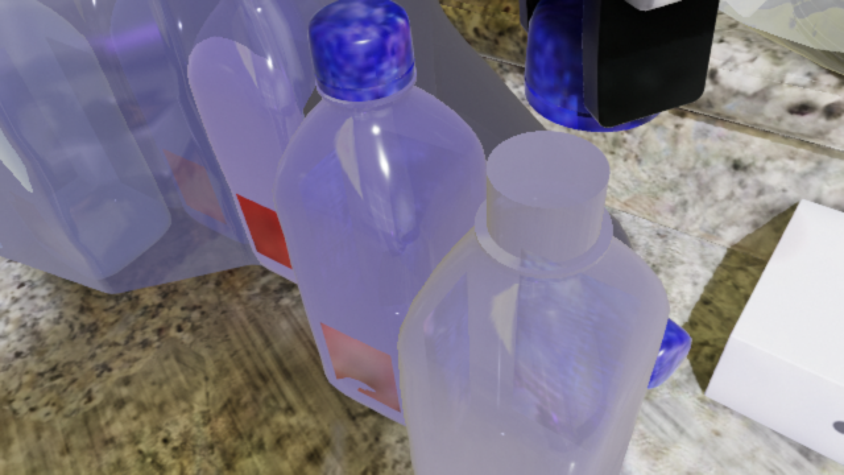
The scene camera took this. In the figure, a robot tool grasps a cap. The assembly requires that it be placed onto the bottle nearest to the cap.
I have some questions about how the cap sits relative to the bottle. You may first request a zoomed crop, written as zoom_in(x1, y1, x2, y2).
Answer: zoom_in(410, 0, 730, 320)
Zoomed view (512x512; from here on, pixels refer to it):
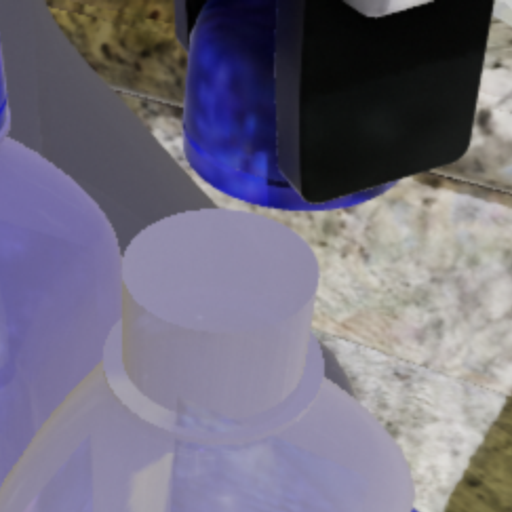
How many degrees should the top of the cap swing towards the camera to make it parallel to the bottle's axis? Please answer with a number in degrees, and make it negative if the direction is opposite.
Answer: -1
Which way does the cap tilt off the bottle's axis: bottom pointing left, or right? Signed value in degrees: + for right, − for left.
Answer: -1
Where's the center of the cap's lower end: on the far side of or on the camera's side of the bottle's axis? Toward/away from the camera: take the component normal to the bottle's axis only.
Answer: far side
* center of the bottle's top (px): x=219, y=266
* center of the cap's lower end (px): x=294, y=144
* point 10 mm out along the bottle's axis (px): x=224, y=203
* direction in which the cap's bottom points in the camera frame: [0.06, 0.70, 0.71]
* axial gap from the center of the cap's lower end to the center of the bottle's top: 8 mm
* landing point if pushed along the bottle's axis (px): x=287, y=194
